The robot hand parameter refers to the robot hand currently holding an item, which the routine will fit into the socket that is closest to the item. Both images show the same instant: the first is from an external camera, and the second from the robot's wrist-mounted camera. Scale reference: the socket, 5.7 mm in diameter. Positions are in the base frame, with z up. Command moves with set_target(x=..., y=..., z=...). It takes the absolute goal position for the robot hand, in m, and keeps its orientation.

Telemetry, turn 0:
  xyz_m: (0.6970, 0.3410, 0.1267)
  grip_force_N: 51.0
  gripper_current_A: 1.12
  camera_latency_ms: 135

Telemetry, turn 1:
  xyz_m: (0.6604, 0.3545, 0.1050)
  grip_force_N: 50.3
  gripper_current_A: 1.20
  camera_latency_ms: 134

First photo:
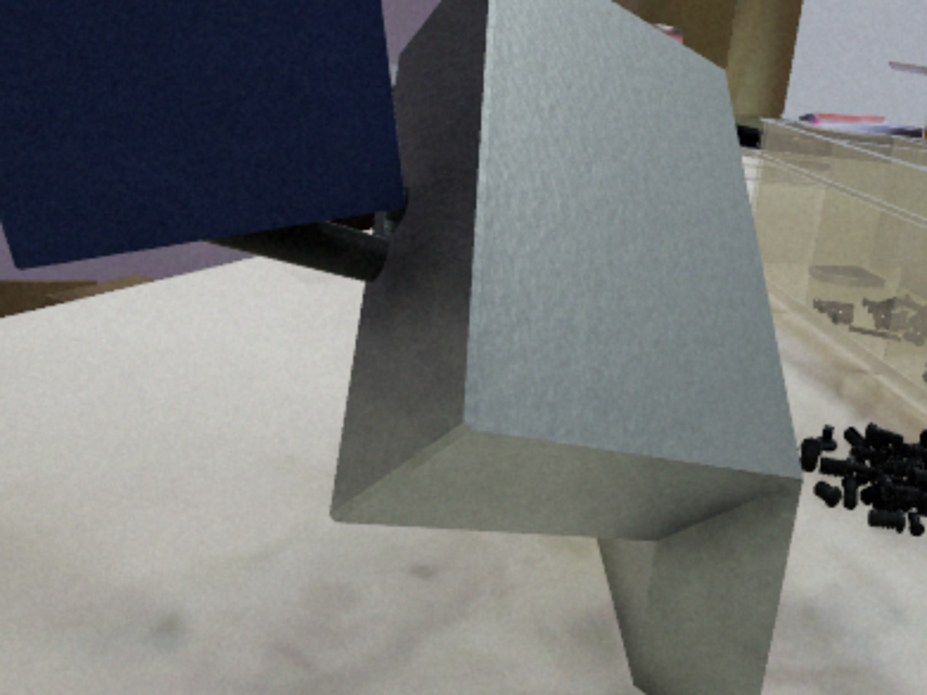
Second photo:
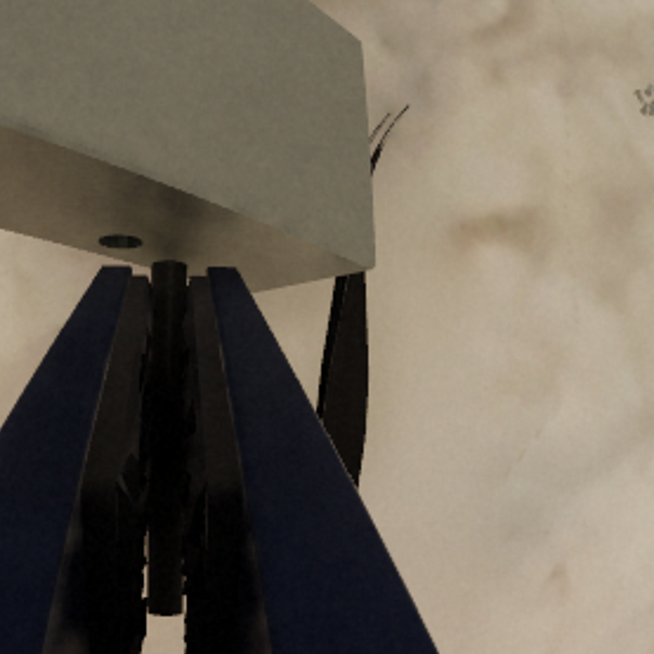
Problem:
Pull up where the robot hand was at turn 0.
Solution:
(0.6970, 0.3410, 0.1267)

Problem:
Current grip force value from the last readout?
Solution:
50.3 N

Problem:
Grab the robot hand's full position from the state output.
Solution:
(0.6604, 0.3545, 0.1050)
